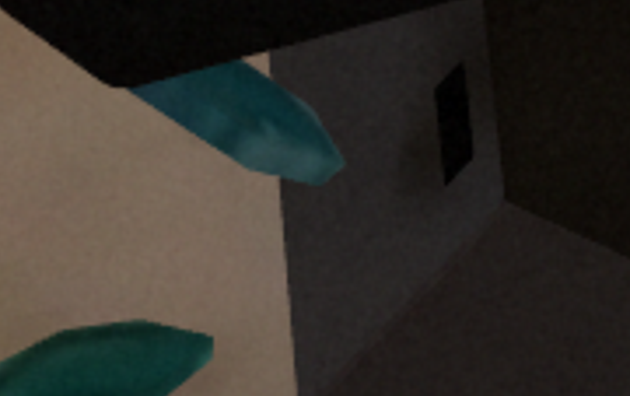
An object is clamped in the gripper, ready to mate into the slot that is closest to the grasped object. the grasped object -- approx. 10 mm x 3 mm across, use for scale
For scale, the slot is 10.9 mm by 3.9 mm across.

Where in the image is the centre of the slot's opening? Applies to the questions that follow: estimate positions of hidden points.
[454, 122]
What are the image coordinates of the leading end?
[332, 168]
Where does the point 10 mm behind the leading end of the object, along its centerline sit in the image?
[238, 106]
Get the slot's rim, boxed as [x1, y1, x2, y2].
[434, 57, 474, 187]
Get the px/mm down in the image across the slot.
13.0
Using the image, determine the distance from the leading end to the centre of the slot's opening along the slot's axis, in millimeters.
6.3 mm
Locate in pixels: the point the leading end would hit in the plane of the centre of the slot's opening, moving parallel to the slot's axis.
[398, 198]
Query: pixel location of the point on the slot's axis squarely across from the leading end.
[387, 91]
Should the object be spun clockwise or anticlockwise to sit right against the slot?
clockwise
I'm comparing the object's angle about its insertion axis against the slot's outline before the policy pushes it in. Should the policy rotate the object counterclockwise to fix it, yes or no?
No.
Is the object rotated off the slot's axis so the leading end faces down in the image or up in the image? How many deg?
down, 7 deg
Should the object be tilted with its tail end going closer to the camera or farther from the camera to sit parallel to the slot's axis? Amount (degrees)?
farther, 5 deg
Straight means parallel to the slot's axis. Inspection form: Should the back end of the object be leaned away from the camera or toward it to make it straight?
The back end should be leaned 5° away from the camera.
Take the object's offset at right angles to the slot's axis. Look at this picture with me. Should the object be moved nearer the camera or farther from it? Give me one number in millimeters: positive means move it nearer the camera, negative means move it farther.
+3.1 mm
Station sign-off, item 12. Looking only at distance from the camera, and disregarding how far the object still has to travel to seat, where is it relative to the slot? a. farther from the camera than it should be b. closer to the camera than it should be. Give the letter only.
a
